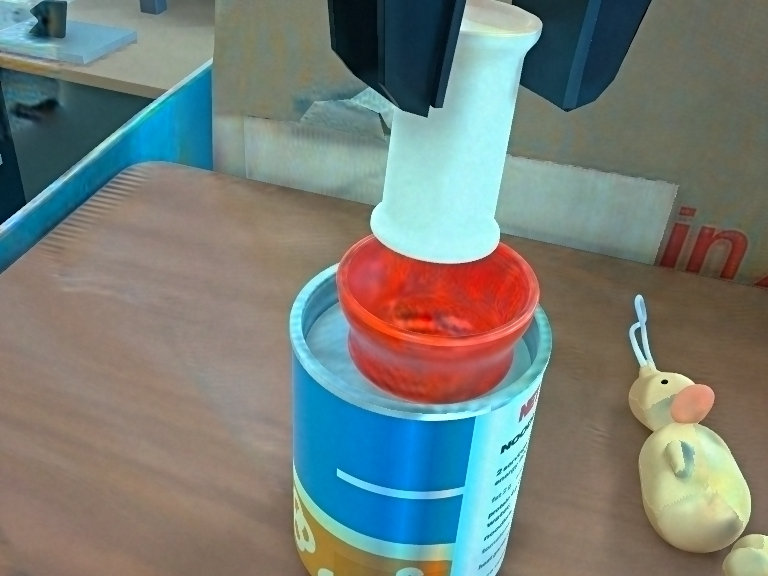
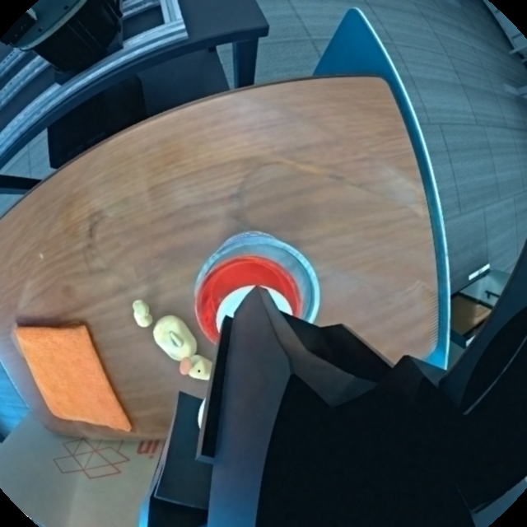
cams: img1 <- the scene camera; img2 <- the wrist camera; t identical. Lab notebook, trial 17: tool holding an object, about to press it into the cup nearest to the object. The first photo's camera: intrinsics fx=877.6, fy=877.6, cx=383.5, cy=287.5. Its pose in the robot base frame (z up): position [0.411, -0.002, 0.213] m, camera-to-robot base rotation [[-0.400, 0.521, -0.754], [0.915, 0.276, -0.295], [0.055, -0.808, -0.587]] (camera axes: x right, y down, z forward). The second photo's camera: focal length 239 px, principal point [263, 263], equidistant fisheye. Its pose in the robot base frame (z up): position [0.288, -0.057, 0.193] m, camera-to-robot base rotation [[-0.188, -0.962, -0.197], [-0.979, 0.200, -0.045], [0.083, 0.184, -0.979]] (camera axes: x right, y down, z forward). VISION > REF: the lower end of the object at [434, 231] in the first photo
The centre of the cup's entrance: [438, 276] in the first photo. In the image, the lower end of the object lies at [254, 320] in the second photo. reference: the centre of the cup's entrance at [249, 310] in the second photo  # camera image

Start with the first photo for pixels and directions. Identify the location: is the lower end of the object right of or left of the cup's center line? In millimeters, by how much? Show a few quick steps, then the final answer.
Leading end at [434, 231], cup at [438, 276]
Gap along the axis ≈ 11.9 mm
Pushed straight in, it lands at [429, 274]
Its miss has a component of 8.5 px left
Scale that way ≈ 4.28 px/mm
Offset = 8.5 / 4.28 = 2.0 mm
Answer: 2.0 mm left
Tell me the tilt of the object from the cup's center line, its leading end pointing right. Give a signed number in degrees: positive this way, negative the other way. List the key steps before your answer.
Leading end at [434, 231]
30 mm back along its center line: [454, 105]
If it were straight, that would be at [447, 108]
The difference has a component of 6.6 px right
At about 4.84 px/mm, that's 6.6 / 4.84 = 1.4 mm
Its back end leans asin(1.4 / 30) = 3° that way, so its leading end points left
Answer: -3
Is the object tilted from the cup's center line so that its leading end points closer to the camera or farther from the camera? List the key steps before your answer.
If it were straight, the object would be seen about 58° from end-on
It's seen about 63° from end-on
Its back end leans 63 - 58 = 5° farther from the camera, so its leading end points closer to the camera
Answer: Closer
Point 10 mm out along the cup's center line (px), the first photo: [442, 240]
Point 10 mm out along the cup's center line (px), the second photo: [249, 319]
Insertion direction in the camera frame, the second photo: [-0.08, -0.18, 0.98]
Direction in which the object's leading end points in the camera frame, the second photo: [-0.08, -0.27, 0.96]
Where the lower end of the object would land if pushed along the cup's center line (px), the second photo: [253, 308]
